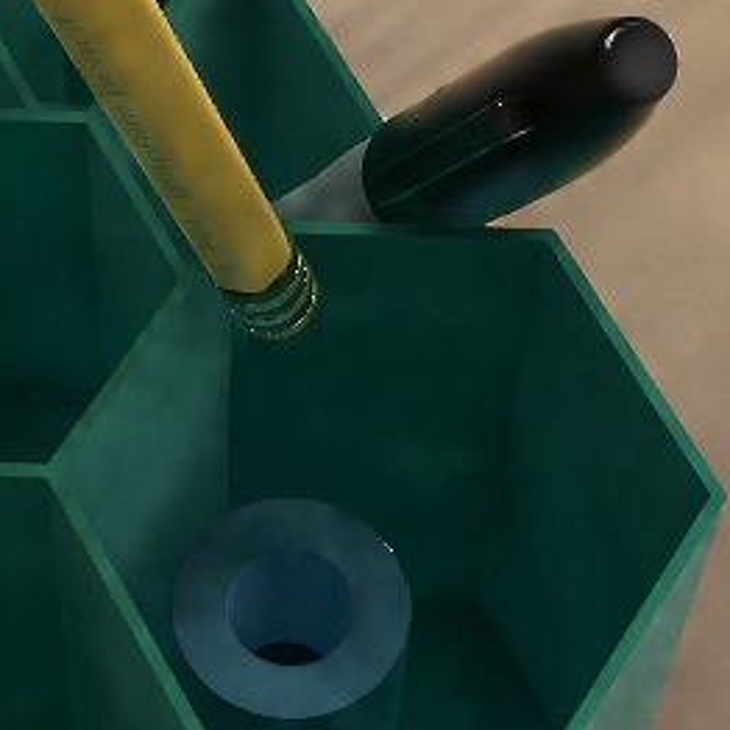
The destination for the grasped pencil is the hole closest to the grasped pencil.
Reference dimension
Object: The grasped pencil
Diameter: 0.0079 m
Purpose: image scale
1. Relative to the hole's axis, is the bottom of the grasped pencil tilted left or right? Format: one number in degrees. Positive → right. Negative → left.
11.5

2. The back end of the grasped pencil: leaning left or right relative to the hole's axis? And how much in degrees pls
Left, 11.5°

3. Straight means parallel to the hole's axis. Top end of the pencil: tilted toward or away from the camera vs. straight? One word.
toward

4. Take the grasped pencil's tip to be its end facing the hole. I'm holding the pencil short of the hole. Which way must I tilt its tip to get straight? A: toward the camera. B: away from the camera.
A

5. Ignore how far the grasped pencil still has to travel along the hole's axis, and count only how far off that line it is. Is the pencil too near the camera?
No

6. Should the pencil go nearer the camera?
Yes
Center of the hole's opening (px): [290, 606]
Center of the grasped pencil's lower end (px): [280, 307]
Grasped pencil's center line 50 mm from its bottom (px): [154, 98]
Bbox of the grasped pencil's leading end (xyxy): [236, 264, 324, 349]
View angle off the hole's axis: 22.5°
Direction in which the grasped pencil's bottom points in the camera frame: [0.22, 0.31, 0.93]
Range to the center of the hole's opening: 34.1 cm
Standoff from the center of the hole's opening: 53.1 mm
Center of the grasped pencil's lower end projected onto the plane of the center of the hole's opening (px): [270, 546]
